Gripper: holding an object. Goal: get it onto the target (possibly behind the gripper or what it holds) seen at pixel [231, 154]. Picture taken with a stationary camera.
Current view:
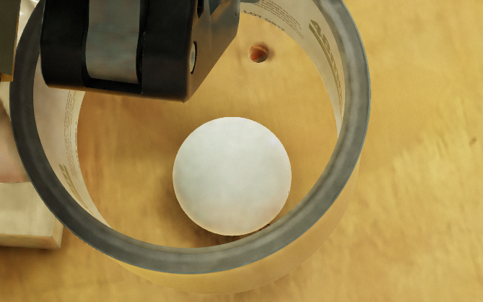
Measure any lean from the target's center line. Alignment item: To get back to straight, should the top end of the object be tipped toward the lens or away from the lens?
The top end should be tipped 10° away from the lens.
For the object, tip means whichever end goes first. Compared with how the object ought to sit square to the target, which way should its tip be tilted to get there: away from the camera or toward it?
Toward it
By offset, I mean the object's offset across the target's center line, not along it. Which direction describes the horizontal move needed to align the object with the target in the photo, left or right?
Right
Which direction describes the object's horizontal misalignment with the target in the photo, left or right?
Left
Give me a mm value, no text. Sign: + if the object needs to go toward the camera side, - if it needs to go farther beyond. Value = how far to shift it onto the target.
-6.7
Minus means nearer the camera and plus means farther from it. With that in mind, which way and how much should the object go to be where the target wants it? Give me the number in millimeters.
+6.7 mm
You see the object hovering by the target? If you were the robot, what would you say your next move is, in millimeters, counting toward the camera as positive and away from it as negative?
-6.7 mm
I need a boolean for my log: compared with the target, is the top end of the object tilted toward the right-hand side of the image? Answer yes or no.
no
